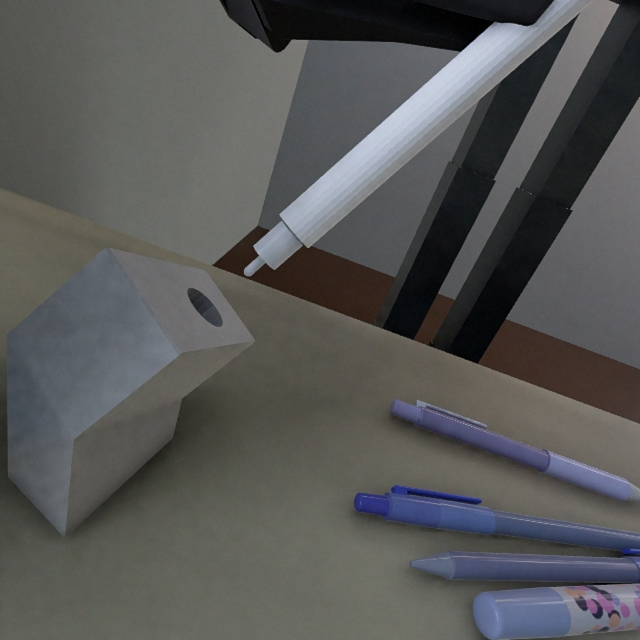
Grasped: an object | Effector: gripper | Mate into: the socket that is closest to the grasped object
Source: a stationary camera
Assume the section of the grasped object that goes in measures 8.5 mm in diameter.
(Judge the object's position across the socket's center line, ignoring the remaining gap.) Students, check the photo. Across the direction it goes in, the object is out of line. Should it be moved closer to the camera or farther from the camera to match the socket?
Closer
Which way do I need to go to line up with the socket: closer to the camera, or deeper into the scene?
Closer to the camera.
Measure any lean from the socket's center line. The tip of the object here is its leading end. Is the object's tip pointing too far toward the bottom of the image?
Yes
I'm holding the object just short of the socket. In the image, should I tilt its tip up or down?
Up
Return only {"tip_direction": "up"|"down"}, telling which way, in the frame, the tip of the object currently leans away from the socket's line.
{"tip_direction": "down"}
